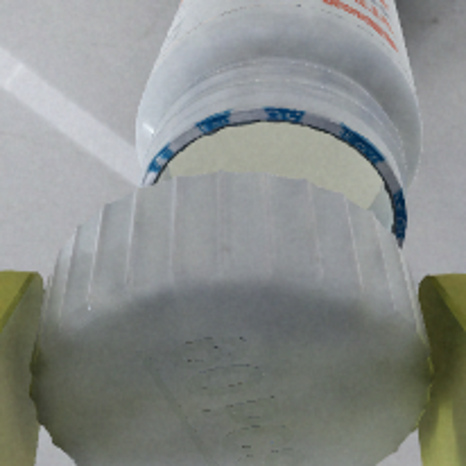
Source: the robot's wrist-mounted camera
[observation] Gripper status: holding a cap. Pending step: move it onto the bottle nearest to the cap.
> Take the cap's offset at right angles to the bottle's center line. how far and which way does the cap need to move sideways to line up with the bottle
4 mm right

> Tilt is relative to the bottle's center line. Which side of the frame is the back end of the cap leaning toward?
Right

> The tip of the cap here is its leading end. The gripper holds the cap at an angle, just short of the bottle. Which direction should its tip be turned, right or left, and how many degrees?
Right, 7 degrees

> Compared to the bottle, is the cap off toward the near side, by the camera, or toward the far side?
Toward the far side, 1 mm.

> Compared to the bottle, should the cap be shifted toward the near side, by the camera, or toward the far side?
Toward the near side, 1 mm.

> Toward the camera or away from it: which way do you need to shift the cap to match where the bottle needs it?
Toward

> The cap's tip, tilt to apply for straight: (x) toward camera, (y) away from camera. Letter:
y

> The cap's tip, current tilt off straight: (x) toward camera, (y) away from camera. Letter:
x

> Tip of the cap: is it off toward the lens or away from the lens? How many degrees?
Toward the lens, 4°
